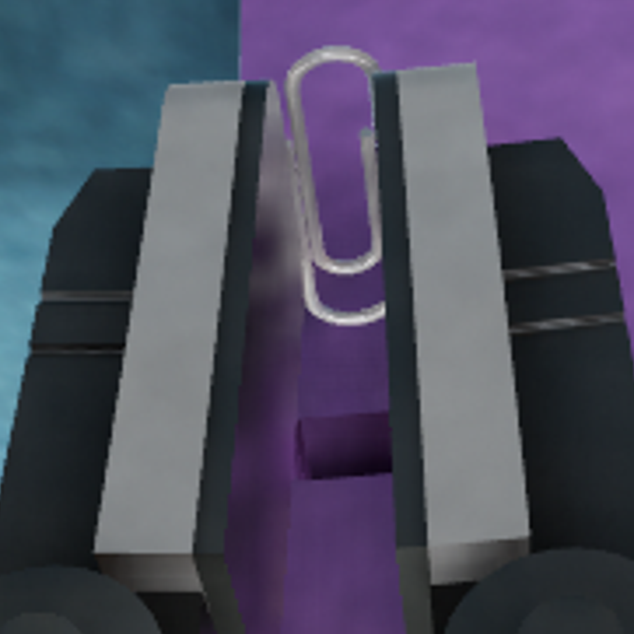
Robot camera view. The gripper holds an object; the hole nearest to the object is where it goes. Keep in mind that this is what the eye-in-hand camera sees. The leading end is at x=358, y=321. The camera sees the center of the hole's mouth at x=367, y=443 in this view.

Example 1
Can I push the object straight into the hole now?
Not yet. Turn the object 3° clockwise, as seen from its rear end. Then push it straight in.

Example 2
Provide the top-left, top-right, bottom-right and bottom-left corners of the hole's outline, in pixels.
x=289, y=419, x=442, y=405, x=447, y=468, x=290, y=481

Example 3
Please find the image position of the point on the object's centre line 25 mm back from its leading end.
x=327, y=92

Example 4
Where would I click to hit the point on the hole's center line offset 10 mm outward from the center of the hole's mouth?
x=357, y=375

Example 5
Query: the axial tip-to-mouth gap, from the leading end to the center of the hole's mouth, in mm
16.2 mm

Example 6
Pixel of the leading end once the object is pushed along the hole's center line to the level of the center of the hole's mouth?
x=373, y=436
